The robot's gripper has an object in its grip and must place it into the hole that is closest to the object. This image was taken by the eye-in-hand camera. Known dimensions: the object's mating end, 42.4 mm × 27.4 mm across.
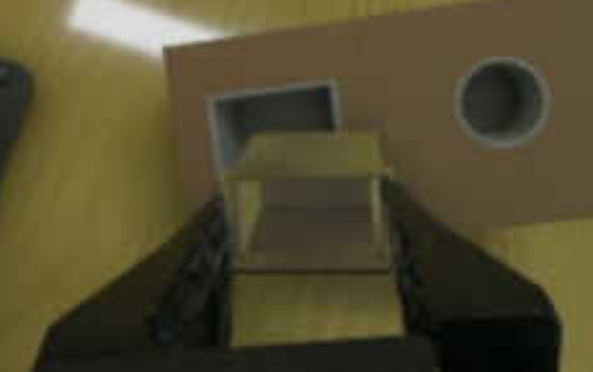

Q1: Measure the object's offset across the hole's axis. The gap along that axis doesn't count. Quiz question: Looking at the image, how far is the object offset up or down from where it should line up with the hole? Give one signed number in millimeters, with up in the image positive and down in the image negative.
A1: -13 mm
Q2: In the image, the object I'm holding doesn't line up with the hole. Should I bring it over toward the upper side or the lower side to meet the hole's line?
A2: upper
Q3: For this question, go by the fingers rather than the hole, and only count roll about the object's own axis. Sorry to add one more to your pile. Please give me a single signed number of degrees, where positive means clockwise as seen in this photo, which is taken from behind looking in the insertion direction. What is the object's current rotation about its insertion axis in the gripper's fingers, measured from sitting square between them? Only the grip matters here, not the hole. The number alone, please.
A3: 5
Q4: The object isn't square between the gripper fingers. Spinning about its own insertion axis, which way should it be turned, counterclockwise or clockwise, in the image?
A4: counterclockwise
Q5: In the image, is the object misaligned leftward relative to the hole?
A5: No
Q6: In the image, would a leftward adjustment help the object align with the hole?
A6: Yes
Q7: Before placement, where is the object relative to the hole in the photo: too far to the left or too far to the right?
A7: It's too far to the right.
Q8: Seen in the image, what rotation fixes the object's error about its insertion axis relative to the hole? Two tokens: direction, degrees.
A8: anticlockwise 6
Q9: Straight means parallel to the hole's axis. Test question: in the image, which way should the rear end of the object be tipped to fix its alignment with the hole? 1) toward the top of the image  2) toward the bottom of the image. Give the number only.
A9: 1
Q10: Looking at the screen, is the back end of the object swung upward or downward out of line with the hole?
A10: downward
